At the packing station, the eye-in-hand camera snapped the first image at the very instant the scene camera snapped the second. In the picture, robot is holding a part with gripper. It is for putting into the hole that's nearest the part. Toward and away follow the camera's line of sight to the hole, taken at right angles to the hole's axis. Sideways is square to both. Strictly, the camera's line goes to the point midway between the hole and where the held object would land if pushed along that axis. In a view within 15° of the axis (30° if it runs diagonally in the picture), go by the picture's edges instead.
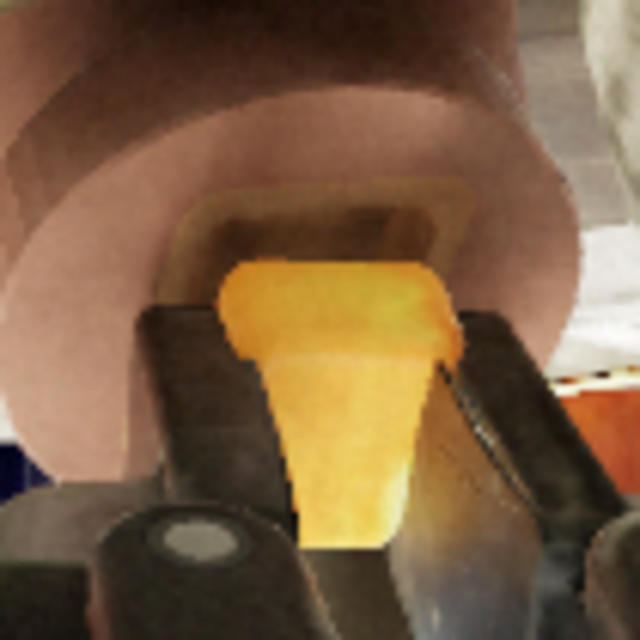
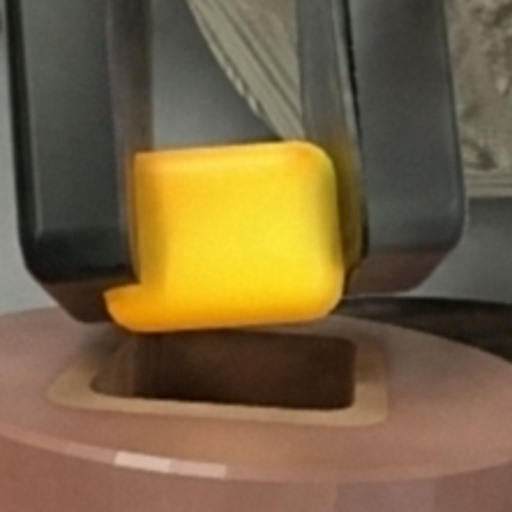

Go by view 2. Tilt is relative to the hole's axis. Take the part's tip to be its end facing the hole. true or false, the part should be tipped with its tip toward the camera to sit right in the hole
false

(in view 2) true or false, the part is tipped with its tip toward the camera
true

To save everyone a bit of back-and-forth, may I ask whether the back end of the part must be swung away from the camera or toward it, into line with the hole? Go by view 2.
Toward

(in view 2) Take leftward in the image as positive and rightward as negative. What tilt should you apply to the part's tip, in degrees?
9°

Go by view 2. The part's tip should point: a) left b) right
a

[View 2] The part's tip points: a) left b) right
b
